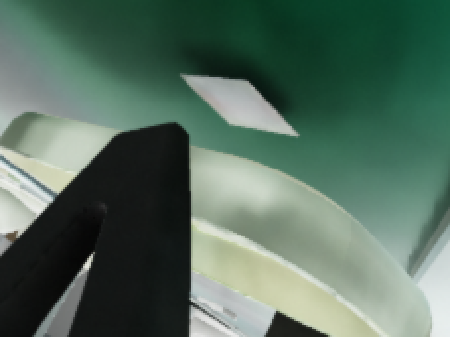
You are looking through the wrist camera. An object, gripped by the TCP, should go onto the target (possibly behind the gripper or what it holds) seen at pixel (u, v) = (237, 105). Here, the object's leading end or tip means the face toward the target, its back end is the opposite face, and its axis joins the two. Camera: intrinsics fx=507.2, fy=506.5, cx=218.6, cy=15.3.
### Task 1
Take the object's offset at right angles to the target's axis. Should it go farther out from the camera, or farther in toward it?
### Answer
Farther out from the camera, 2.8 mm.
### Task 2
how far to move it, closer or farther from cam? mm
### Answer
farther, 2.8 mm
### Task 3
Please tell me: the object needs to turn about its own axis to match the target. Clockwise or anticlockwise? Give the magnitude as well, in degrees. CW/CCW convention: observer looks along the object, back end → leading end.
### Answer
0°
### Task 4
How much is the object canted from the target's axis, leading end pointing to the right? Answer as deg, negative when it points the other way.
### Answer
1
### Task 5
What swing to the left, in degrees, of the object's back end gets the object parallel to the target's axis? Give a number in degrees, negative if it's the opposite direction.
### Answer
-1
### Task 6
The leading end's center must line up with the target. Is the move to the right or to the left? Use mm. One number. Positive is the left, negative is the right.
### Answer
-1.0
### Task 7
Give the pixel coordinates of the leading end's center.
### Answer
(189, 190)
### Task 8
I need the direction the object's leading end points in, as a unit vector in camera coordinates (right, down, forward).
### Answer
[0.45, -0.75, 0.48]
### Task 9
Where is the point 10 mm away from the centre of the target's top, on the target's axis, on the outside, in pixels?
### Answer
(219, 141)
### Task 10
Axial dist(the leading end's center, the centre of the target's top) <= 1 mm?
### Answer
No
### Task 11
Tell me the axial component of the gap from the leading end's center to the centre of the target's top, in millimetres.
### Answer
23.3 mm
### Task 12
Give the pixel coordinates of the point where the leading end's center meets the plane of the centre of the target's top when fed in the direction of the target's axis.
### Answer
(236, 99)
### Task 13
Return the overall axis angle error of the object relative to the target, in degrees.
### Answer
1°
